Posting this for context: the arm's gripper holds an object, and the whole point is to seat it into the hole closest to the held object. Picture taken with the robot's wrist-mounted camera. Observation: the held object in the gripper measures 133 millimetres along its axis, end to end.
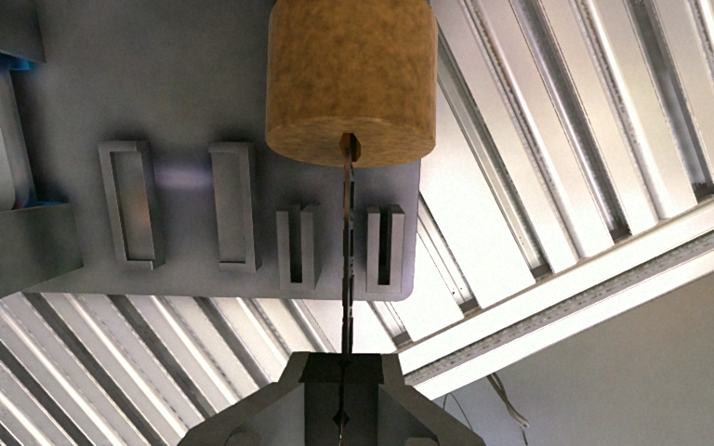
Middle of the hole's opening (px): (350, 150)
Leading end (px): (350, 161)
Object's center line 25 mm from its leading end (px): (349, 236)
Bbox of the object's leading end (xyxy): [345, 147, 353, 171]
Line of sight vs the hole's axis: 74°
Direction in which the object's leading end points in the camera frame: [0.01, -1.00, 0.05]
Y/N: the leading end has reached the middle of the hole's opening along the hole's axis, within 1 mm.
No
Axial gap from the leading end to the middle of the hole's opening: 3 mm
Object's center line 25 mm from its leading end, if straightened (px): (348, 236)
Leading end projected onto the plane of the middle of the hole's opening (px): (350, 152)
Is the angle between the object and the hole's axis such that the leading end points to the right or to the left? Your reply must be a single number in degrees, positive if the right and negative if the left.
-1
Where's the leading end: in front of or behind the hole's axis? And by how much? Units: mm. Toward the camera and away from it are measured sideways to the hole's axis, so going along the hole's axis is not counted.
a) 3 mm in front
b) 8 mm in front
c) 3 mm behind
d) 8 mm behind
c
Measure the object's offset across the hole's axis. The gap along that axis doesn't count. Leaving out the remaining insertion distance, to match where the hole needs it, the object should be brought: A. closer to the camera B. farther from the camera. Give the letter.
A
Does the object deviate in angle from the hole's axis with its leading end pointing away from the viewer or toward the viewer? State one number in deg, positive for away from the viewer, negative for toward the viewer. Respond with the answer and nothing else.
1
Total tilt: 2°
